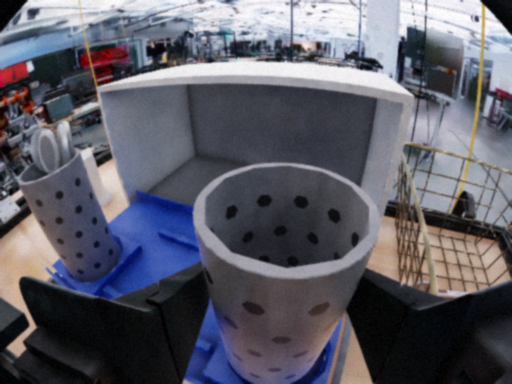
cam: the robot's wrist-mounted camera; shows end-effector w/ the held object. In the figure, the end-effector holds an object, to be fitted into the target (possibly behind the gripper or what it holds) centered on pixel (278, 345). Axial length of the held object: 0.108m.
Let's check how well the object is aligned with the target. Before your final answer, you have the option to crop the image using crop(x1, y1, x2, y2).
crop(130, 94, 420, 384)
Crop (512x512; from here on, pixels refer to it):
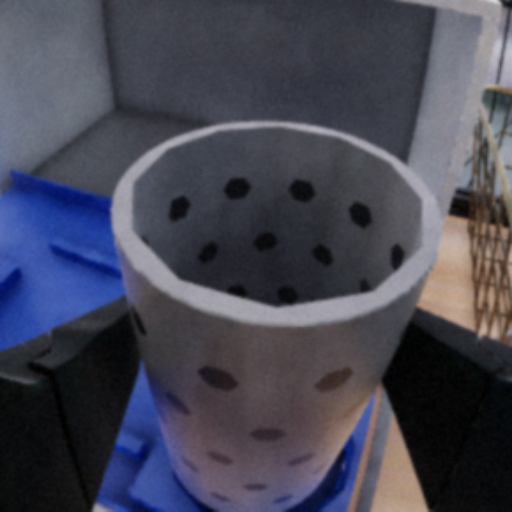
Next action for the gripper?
Move the object 4.3 mm right. Then guide it straight in.
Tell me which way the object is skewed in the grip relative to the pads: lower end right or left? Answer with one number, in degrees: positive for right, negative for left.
-0.5
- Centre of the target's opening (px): (262, 444)
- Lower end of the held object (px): (251, 441)
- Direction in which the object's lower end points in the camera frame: [0.00, 0.85, 0.53]
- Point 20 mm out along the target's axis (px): (266, 424)
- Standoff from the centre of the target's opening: 2.6 mm
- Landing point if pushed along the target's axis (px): (250, 444)
